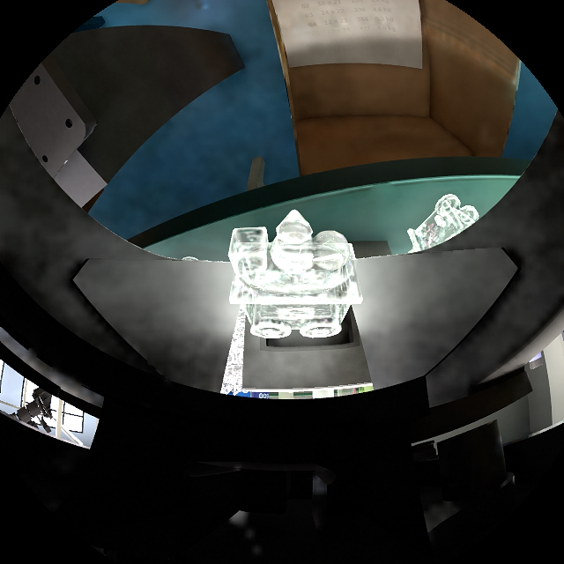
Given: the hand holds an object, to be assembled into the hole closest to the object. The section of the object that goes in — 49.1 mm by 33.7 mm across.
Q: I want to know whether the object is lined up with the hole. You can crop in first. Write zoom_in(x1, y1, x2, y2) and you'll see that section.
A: zoom_in(180, 200, 400, 420)
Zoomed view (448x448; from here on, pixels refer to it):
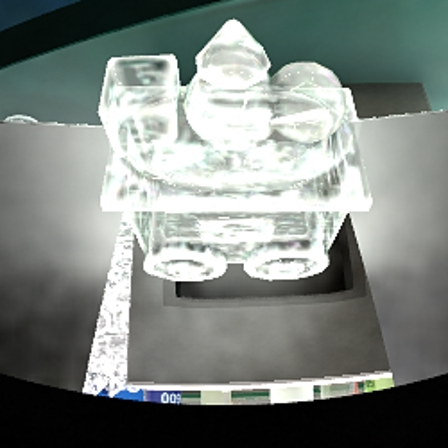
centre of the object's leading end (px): (235, 229)
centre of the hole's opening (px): (262, 238)
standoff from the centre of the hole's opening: 4.1 mm
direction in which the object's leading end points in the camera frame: [0.08, 0.53, 0.85]
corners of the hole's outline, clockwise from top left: (177, 188), (338, 180), (354, 291), (175, 300)

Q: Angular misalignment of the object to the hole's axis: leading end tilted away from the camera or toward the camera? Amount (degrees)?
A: toward, 1°
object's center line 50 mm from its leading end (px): (229, 127)
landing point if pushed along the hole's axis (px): (235, 234)

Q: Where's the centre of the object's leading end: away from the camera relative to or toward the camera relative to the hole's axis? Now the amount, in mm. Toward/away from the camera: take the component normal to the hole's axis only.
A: away, 1.2 mm
